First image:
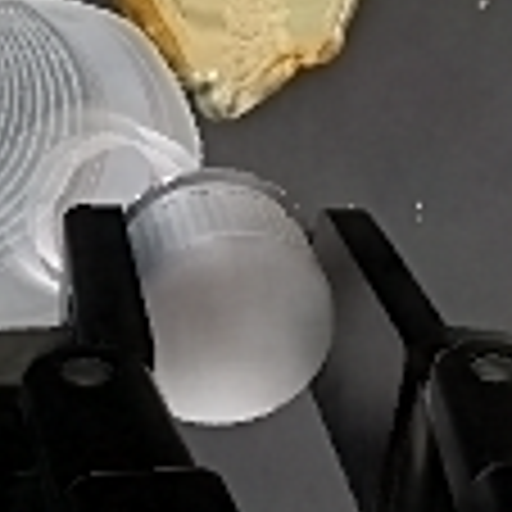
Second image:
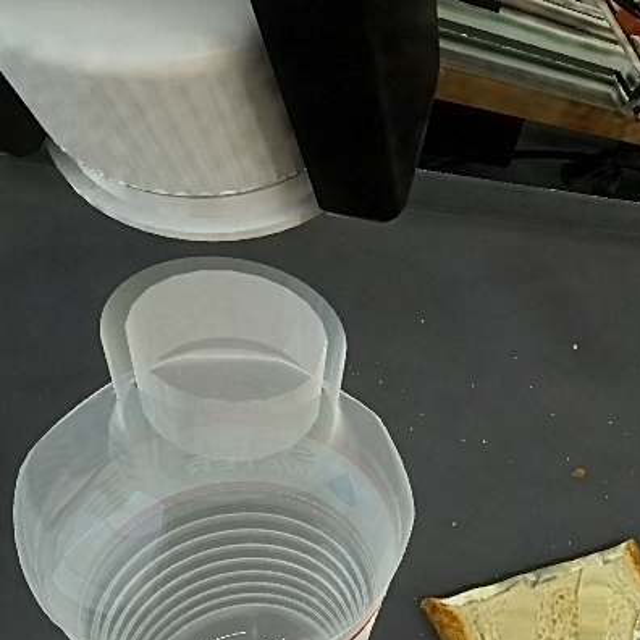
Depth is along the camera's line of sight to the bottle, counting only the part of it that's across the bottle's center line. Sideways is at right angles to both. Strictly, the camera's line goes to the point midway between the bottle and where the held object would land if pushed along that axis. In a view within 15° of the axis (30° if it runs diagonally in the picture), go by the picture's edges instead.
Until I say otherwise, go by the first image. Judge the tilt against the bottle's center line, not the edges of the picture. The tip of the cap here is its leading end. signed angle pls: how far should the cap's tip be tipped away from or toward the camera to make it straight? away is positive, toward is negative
-6°
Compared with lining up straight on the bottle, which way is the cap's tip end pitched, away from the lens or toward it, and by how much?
Away from the lens, 6°
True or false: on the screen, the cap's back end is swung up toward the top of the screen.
False
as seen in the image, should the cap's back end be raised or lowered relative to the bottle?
it should be raised.
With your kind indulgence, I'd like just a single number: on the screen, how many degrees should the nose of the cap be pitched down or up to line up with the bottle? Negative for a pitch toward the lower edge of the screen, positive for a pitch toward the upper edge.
-18°
